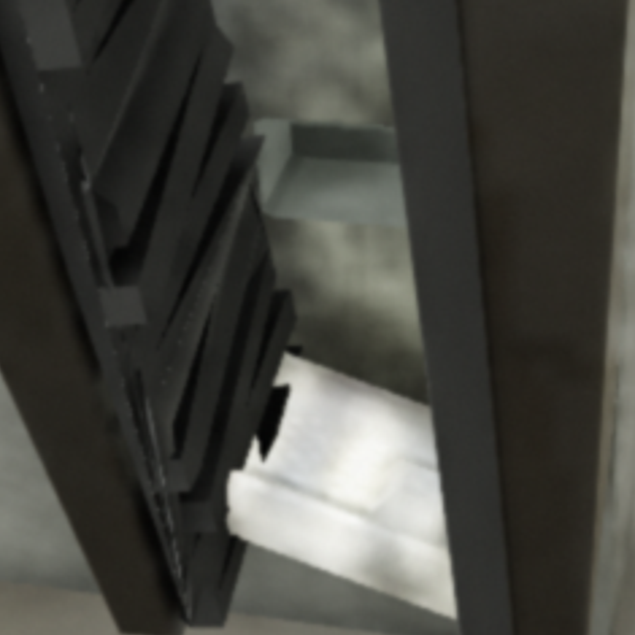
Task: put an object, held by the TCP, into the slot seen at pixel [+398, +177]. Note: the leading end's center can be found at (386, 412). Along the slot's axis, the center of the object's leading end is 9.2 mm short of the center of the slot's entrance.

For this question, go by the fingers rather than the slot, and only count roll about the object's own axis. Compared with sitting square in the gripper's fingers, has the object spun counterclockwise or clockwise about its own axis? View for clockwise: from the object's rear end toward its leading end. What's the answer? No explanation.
clockwise
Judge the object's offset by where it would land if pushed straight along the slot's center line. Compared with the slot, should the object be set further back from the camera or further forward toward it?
Further forward
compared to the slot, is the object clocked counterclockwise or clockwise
clockwise
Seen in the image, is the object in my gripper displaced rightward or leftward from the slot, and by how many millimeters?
Rightward, 4.4 mm
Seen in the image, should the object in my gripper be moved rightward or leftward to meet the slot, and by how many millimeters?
Leftward, 4.4 mm
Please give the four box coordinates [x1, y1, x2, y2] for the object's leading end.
[259, 341, 517, 480]
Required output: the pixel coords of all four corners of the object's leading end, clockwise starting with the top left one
(279, 341), (517, 431), (491, 480), (259, 393)
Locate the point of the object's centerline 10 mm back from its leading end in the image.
(355, 519)
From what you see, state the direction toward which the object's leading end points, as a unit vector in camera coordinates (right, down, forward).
[0.23, -0.58, 0.78]
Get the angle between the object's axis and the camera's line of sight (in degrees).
41°
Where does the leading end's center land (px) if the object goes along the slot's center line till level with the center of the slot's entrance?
(415, 326)
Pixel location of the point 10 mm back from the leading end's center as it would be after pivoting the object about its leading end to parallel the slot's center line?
(350, 518)
